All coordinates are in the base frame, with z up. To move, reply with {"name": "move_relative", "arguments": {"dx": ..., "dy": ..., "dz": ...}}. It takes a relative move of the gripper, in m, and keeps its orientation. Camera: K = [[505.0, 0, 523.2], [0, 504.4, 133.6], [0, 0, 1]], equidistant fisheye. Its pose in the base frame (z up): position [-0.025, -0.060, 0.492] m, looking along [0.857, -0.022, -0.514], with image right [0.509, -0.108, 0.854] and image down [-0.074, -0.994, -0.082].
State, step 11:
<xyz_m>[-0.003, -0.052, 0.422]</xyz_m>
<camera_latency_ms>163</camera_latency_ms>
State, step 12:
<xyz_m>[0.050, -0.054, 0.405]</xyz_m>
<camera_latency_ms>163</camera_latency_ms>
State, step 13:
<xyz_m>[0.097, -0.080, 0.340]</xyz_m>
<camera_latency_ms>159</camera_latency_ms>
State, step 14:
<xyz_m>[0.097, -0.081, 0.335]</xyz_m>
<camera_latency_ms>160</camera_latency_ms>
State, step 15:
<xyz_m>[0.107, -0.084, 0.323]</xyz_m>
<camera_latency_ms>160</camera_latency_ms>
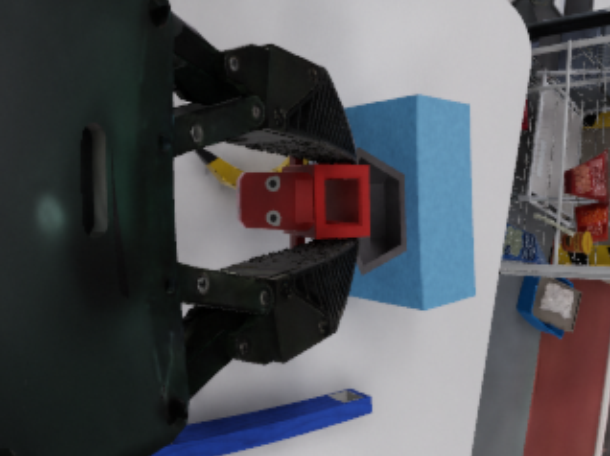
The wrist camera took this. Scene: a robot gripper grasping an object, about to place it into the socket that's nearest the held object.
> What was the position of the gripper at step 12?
[0.050, -0.054, 0.405]
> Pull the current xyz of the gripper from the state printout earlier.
[0.107, -0.084, 0.323]
